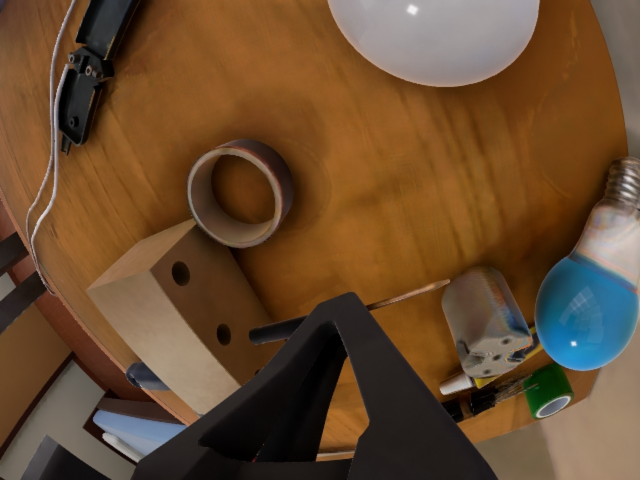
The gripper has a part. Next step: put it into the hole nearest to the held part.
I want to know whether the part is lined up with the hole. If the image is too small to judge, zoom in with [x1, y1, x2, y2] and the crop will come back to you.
[190, 240, 350, 400]
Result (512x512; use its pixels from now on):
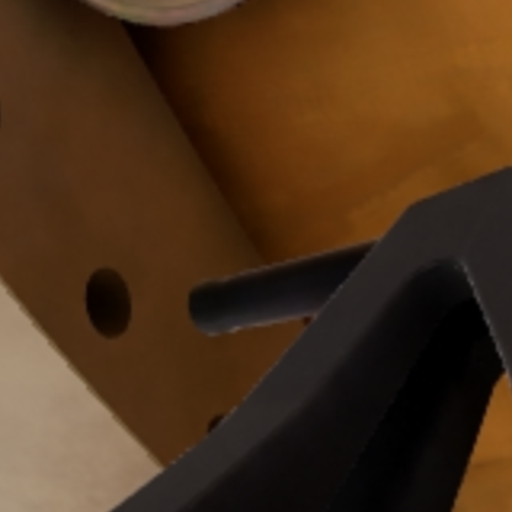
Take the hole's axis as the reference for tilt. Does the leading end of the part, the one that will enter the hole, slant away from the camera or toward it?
away
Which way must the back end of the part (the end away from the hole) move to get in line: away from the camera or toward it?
Away from the camera
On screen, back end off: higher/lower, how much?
Higher, 4°
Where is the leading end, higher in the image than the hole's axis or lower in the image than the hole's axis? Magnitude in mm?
Lower, 2.1 mm
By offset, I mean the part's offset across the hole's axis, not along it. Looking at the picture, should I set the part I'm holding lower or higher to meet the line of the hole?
higher
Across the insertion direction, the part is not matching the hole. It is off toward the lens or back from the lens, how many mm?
Back from the lens, 2.4 mm.
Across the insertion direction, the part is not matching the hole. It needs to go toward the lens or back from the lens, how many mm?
Toward the lens, 2.4 mm.
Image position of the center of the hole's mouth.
(108, 302)
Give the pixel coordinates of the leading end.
(204, 308)
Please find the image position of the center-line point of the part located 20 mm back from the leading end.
(322, 282)
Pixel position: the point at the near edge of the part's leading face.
(184, 311)
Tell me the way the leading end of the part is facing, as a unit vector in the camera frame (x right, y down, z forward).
[-0.82, 0.35, 0.44]
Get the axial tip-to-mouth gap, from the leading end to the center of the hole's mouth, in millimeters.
14.1 mm
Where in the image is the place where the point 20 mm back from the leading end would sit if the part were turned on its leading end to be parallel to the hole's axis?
(342, 292)
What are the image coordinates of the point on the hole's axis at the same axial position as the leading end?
(192, 294)
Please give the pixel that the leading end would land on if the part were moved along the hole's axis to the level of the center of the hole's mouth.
(121, 316)
